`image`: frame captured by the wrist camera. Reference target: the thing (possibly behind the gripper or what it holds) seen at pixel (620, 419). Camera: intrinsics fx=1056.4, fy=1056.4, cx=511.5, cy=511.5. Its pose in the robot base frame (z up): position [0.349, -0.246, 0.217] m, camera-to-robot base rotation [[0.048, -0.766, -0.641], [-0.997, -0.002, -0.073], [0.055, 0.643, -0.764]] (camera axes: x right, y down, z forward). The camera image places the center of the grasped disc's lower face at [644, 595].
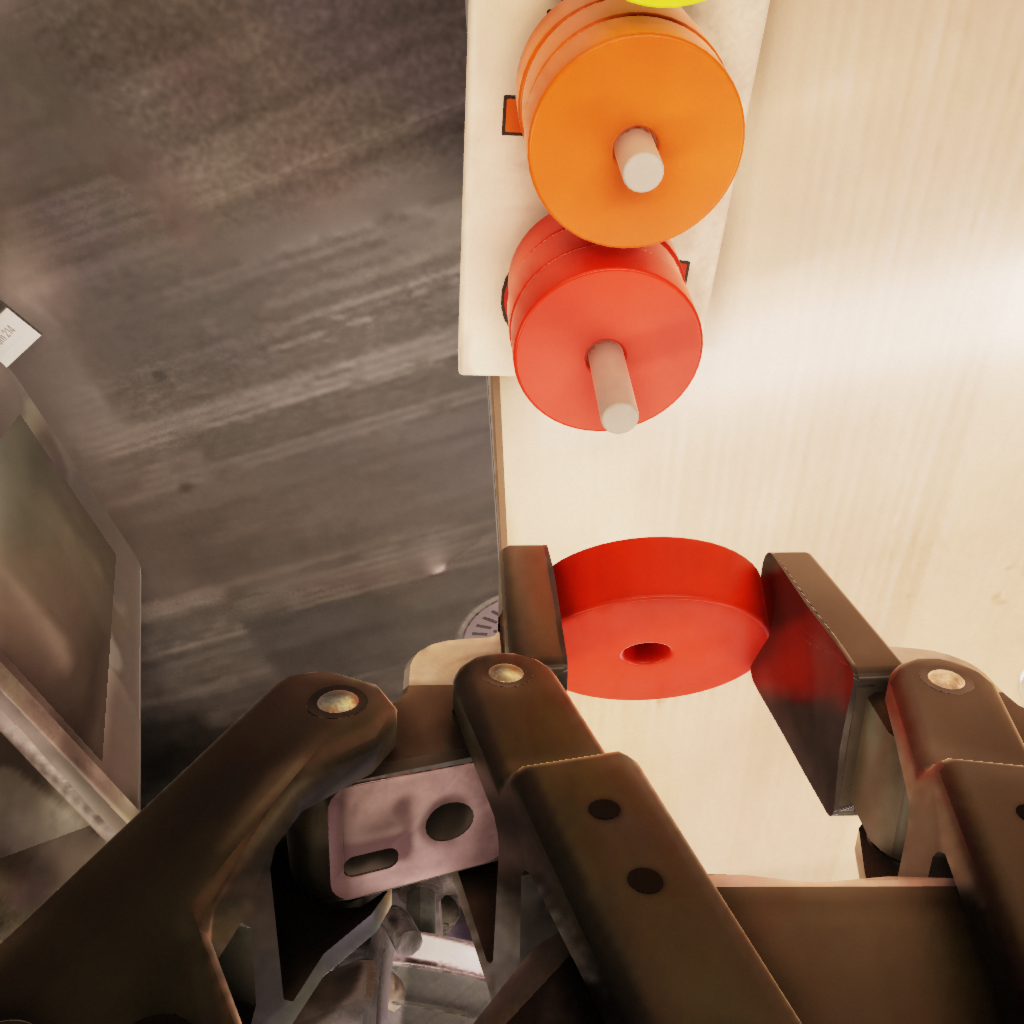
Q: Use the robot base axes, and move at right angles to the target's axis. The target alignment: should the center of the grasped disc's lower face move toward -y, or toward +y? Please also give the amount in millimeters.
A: 0.1 mm +y

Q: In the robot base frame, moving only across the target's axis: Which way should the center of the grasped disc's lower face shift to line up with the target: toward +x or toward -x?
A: +x

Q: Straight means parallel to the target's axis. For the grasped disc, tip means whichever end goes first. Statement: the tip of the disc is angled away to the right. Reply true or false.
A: true

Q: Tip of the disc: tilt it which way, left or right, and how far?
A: 6° to the left

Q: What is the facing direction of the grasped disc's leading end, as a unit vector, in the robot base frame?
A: [0.30, -0.02, -0.96]

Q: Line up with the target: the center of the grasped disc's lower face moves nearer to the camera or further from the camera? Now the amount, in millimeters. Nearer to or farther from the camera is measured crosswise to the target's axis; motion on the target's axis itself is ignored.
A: 8.9 mm nearer

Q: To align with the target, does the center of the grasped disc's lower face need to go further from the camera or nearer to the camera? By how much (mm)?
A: 8.9 mm nearer

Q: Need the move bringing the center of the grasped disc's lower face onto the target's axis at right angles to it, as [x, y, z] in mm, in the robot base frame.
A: [9.3, 0.1, 0.0]

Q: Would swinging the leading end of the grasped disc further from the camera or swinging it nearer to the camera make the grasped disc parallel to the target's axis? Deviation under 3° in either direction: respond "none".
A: further

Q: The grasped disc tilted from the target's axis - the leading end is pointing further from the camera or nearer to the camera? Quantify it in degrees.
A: 16° nearer

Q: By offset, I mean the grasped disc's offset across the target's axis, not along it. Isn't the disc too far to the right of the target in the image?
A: No

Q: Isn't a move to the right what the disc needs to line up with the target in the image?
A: Yes

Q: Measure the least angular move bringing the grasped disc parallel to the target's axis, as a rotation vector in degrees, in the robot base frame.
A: [1, 17, 0]

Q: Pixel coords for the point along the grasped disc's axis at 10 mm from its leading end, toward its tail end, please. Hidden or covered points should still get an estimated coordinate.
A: [649, 653]

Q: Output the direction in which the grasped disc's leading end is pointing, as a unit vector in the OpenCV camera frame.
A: [-0.02, -0.84, 0.54]

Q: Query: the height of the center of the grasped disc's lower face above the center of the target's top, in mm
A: 35.2

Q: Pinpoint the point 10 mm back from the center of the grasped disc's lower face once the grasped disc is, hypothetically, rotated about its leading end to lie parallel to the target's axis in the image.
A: [654, 642]

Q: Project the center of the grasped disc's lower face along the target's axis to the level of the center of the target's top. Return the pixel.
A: [615, 461]

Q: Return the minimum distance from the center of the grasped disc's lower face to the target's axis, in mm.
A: 9.3
